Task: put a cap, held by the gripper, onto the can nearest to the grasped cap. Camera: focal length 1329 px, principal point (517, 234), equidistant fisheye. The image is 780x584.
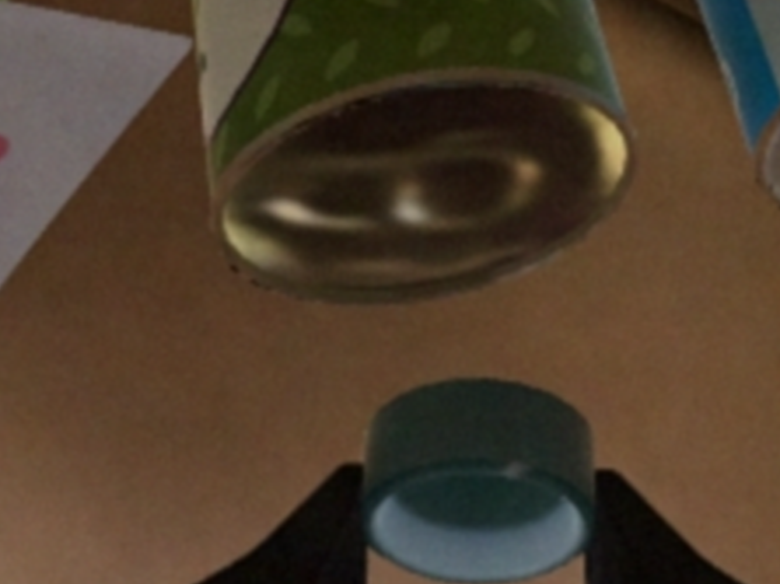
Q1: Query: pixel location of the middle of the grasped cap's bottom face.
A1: (479, 448)
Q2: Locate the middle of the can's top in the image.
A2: (426, 196)
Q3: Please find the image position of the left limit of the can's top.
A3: (226, 236)
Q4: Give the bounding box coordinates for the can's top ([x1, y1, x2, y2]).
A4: [222, 74, 624, 290]
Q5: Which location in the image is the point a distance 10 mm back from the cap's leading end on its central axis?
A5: (477, 519)
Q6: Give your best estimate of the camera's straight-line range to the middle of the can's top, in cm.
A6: 17.4 cm
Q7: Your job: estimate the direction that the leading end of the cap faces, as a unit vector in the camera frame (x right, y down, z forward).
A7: [0.00, -0.72, 0.69]
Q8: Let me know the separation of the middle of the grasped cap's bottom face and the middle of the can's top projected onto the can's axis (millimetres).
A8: 35.3 mm
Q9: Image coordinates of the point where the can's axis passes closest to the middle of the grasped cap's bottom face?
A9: (477, 447)
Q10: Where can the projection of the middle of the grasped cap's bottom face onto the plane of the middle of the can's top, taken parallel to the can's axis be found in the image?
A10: (428, 197)
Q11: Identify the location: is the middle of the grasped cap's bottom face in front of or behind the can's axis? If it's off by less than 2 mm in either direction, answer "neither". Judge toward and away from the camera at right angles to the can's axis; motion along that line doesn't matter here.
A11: neither
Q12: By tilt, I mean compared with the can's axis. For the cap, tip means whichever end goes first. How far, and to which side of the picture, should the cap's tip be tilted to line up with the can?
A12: 11° to the left
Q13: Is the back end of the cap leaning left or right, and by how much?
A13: Left, 11°
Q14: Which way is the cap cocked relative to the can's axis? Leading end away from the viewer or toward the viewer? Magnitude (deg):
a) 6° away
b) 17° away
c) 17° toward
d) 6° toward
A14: b
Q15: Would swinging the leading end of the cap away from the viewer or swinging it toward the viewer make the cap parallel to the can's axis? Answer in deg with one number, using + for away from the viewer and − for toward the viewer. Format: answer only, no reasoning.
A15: -17
